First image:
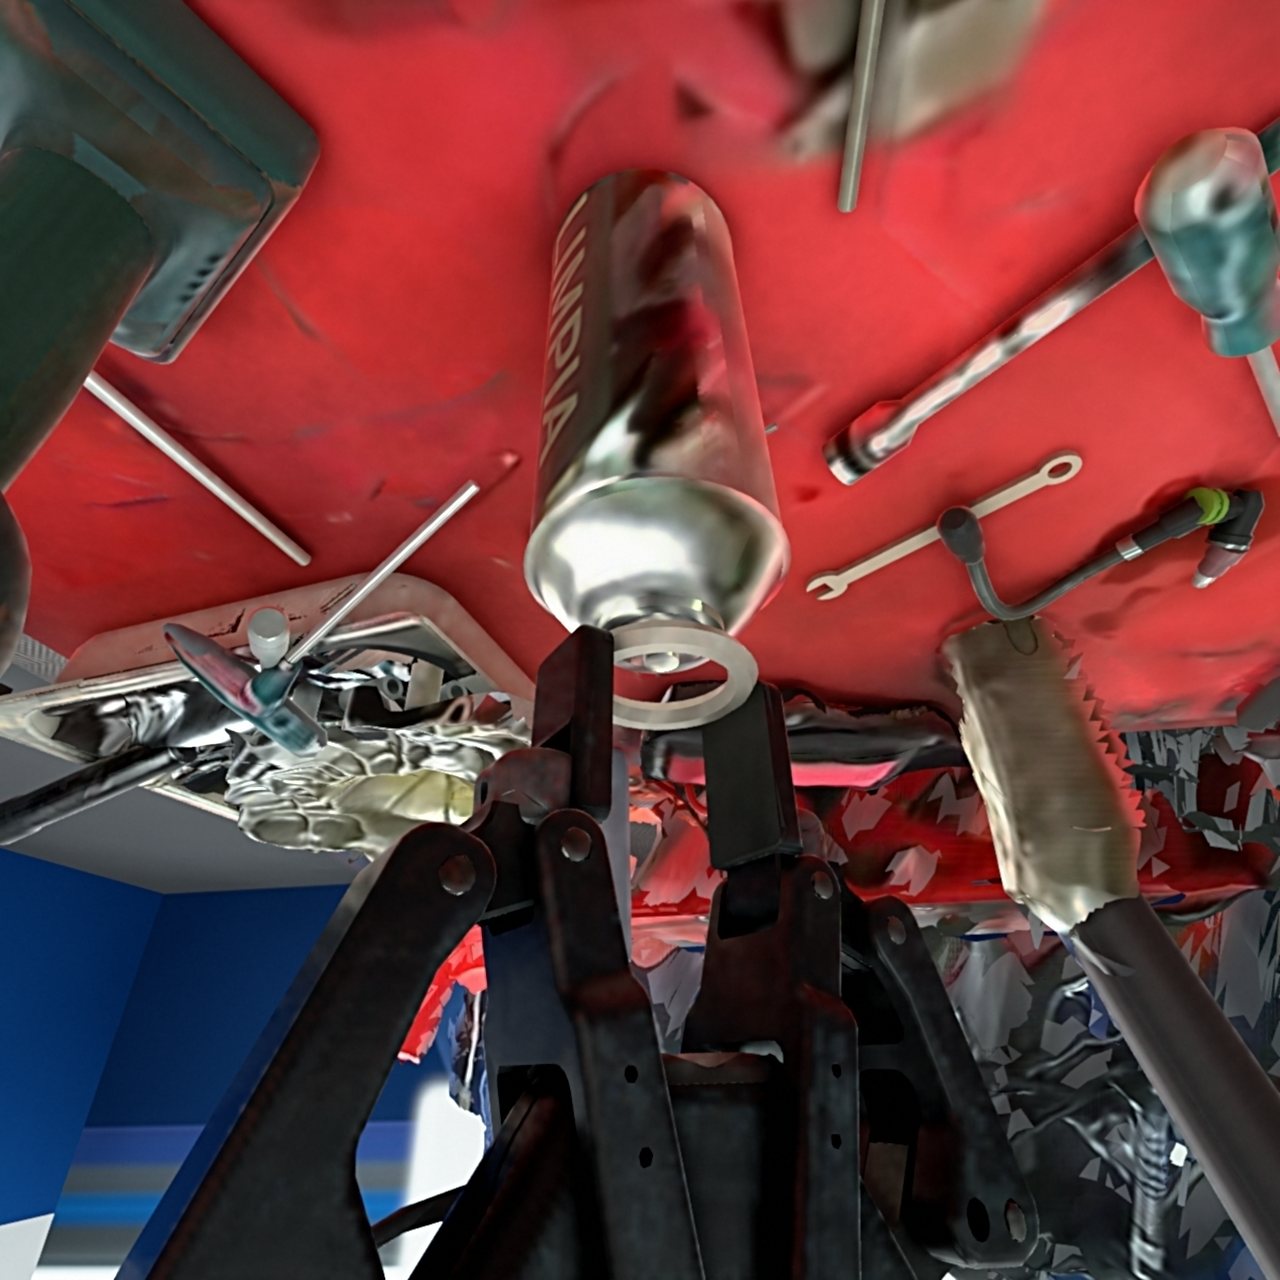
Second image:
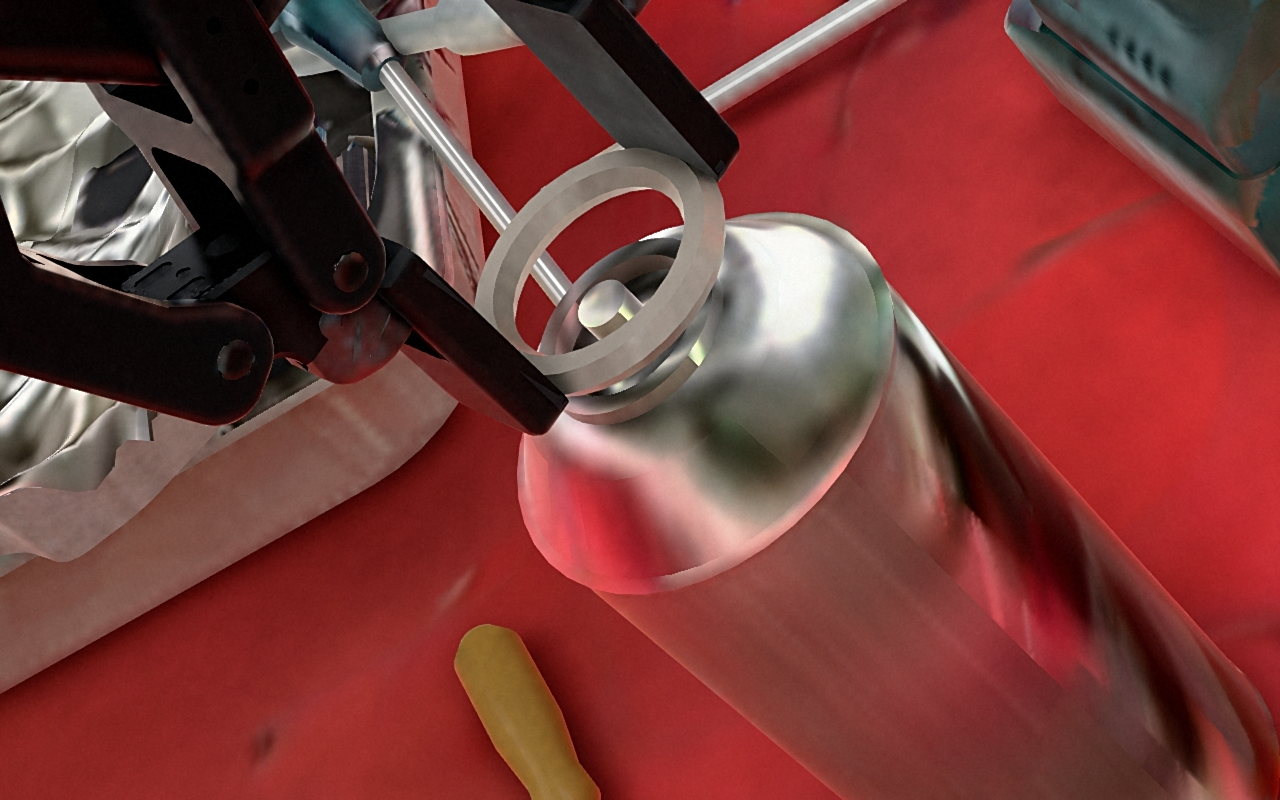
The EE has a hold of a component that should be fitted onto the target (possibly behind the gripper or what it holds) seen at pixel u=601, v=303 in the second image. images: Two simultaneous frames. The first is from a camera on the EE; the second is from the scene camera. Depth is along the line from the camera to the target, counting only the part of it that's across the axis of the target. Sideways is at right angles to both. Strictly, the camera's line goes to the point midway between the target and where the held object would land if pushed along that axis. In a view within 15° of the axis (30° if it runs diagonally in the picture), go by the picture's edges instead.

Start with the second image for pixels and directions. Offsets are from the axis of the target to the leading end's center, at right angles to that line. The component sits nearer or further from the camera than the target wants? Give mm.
Nearer, 2.6 mm.
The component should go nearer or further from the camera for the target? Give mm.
Further, 2.6 mm.
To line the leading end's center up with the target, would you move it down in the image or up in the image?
down
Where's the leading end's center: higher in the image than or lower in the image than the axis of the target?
higher
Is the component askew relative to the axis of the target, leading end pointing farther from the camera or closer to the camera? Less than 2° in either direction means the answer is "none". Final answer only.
none
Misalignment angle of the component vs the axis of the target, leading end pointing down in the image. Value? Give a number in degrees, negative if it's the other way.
1
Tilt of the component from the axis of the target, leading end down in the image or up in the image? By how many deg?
down, 1°
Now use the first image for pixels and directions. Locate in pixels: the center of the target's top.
(661, 663)
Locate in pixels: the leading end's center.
(662, 669)
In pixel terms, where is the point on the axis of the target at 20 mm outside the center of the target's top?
(665, 744)
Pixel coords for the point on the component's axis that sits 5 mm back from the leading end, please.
(663, 689)
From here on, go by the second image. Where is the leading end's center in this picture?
(608, 281)
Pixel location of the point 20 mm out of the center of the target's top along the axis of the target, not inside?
(519, 224)
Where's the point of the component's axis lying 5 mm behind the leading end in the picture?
(589, 261)
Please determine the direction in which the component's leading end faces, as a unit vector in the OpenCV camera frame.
[0.54, 0.53, 0.66]
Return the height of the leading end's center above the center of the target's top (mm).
3.8 mm
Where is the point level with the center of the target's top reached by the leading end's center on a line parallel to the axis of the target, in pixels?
(623, 296)
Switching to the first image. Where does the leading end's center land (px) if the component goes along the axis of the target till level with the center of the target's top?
(661, 654)
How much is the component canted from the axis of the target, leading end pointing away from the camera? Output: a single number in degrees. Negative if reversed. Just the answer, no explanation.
1
